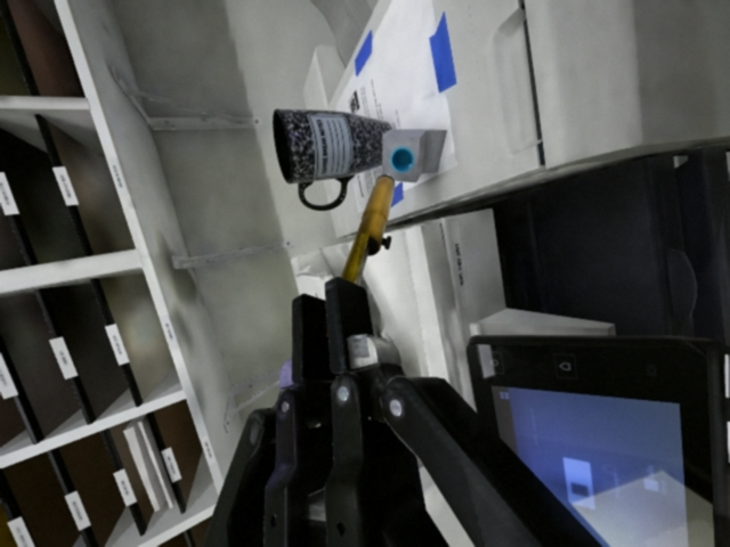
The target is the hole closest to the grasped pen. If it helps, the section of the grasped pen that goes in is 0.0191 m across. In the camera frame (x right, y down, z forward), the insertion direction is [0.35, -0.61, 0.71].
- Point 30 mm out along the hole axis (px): [394, 168]
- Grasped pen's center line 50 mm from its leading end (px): [381, 197]
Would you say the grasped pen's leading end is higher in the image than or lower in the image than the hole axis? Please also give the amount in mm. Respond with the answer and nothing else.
Lower, 9 mm
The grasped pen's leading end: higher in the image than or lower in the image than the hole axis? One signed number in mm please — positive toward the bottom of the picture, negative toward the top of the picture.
9
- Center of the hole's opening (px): [402, 160]
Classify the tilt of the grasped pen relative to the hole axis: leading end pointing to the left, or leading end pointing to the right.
Left
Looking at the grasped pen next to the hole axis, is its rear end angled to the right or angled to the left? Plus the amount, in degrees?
Right, 11°
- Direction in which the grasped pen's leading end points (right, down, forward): [0.18, -0.66, 0.73]
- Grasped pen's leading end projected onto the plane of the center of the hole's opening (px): [394, 168]
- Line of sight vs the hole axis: 20°
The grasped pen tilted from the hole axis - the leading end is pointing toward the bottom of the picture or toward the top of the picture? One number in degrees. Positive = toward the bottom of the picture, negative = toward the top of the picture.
-1
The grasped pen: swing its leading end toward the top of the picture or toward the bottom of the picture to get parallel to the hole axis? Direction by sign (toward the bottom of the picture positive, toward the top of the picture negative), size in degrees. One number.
1
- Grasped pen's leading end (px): [387, 176]
